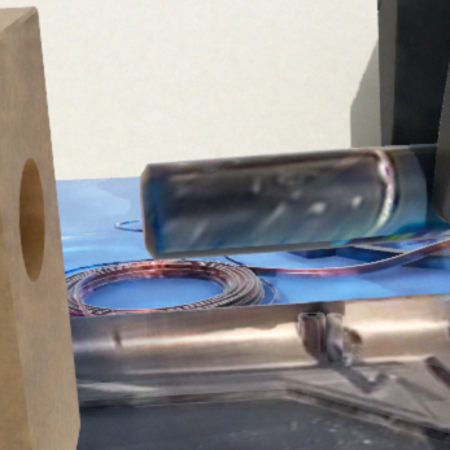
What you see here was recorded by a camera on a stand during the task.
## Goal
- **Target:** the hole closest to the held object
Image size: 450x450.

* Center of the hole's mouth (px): (33, 219)
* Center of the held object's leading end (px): (142, 212)
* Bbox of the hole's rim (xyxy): [19, 158, 44, 281]
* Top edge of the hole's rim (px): (31, 157)
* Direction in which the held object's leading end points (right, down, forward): [-1.00, 0.07, -0.04]
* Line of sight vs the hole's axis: 78°
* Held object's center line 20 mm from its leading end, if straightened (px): (257, 208)
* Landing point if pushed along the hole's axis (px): (35, 216)

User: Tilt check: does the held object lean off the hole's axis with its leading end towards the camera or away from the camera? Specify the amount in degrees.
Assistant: 6° towards

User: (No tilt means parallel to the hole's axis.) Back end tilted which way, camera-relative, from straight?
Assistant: Away from the camera.

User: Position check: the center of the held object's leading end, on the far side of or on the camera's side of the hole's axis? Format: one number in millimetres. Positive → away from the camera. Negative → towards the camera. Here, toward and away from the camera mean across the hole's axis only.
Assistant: 2

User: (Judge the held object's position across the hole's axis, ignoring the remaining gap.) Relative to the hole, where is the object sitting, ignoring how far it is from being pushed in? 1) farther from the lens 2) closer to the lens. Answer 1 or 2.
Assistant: 1

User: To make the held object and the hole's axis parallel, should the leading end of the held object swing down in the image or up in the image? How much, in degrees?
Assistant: 2° up
